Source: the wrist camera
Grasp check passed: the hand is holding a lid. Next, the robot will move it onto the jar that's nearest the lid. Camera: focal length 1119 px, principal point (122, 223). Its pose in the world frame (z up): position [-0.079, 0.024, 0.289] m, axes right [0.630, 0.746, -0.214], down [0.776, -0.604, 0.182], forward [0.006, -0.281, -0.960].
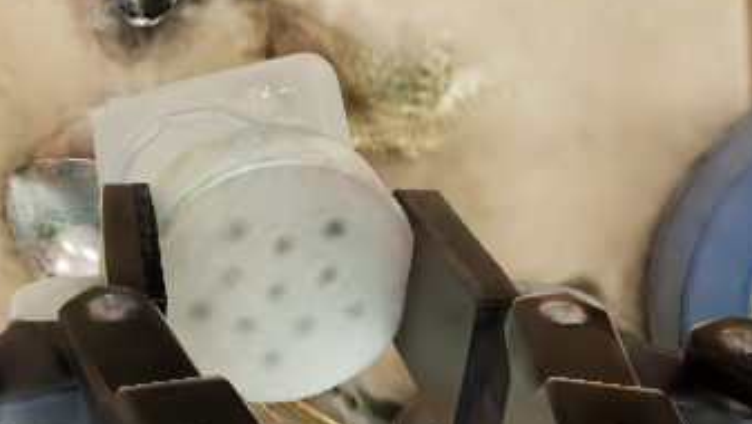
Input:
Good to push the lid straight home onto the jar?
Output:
No. Tilt the lid's rear end 15° to the left and 13° toward the top of the picture, pivoting on its leading end. Move the lid 10.7 mm to the left and 2.1 mm toward the top of the picture. Then push it straight on.
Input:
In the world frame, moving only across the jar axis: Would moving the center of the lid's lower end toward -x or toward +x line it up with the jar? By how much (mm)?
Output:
8.5 mm -x
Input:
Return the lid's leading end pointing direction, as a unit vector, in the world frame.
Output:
[-0.34, -0.06, -0.94]
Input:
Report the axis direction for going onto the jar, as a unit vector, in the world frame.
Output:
[0.00, 0.00, -1.00]
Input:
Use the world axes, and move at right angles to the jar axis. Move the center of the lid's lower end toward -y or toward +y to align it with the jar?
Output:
-y
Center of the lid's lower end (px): (260, 242)
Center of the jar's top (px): (201, 215)
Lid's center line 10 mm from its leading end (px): (271, 270)
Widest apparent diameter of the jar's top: 212 px
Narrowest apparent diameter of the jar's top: 203 px
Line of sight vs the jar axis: 13°
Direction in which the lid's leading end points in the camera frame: [-0.06, -0.40, 0.92]
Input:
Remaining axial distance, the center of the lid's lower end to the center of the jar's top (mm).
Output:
Can't tell exactly from nearly end-on: probably 0 to 20 mm. A side view would help.
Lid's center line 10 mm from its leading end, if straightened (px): (253, 255)
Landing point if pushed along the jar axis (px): (265, 230)
